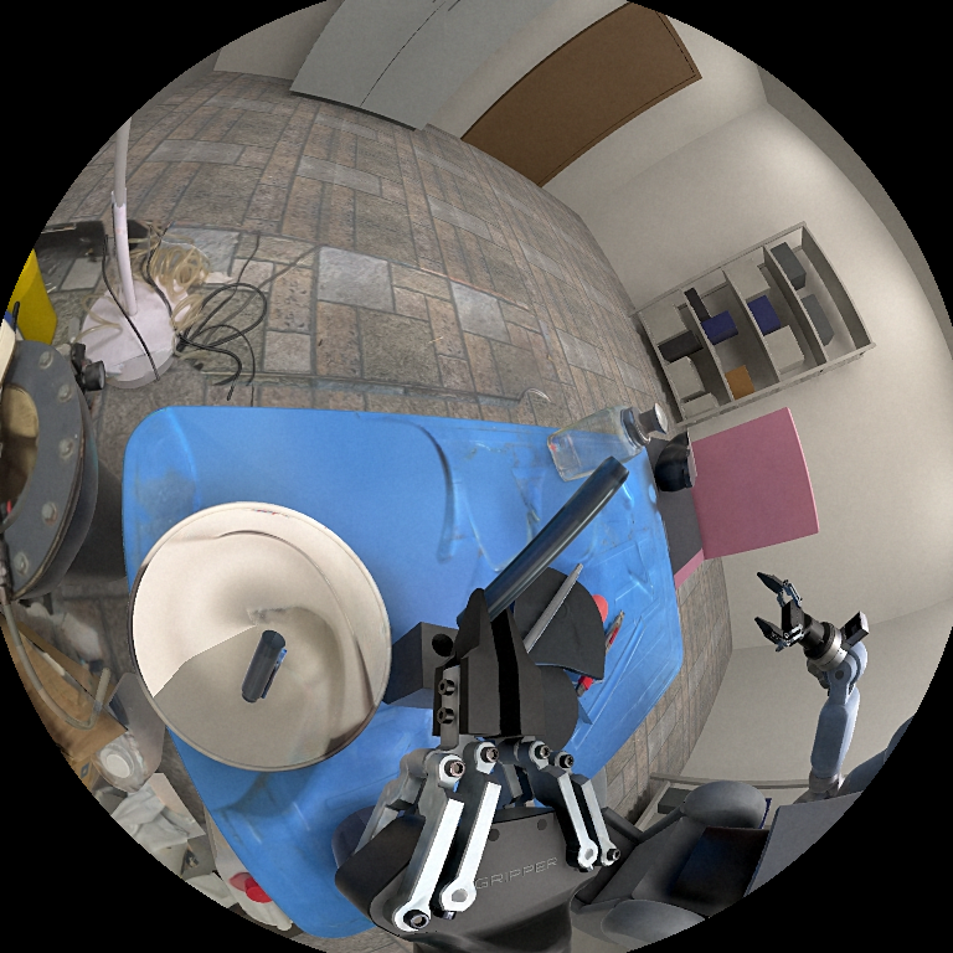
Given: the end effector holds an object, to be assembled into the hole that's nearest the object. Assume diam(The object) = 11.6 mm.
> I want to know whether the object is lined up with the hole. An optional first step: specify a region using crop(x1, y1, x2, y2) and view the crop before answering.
crop(360, 560, 540, 740)
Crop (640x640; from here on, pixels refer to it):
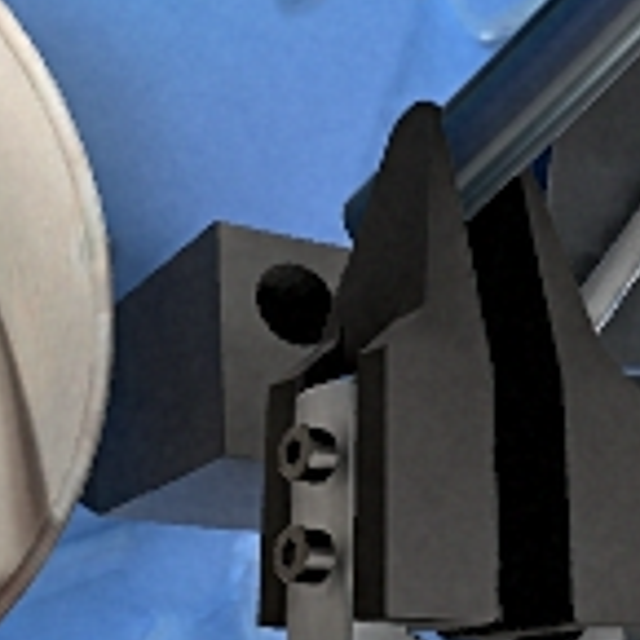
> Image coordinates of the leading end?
(382, 232)
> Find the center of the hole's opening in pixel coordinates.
(297, 304)
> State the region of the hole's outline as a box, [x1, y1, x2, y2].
[256, 262, 337, 347]
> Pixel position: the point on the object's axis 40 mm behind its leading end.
(602, 17)
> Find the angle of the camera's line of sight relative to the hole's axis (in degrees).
37°
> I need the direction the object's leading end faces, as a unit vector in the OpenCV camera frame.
[-0.60, 0.75, 0.28]
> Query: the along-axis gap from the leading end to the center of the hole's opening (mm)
27.7 mm
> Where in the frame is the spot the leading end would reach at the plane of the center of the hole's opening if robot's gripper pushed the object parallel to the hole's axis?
(271, 309)
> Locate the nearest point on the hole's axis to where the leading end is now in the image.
(409, 227)
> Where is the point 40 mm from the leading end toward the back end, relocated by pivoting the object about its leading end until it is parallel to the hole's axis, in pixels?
(598, 69)
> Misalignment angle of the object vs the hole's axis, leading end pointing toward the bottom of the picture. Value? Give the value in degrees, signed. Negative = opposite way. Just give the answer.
+6
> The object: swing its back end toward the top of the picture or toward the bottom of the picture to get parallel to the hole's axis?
down
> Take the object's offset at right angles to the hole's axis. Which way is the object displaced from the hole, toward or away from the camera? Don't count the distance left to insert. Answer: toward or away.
toward
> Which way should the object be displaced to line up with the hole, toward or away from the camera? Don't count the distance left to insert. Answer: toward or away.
away
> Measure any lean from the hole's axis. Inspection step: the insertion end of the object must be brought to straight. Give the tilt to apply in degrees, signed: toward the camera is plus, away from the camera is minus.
-12°
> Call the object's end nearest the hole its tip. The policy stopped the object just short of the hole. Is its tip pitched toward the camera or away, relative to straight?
Its tip is pitched toward the camera.
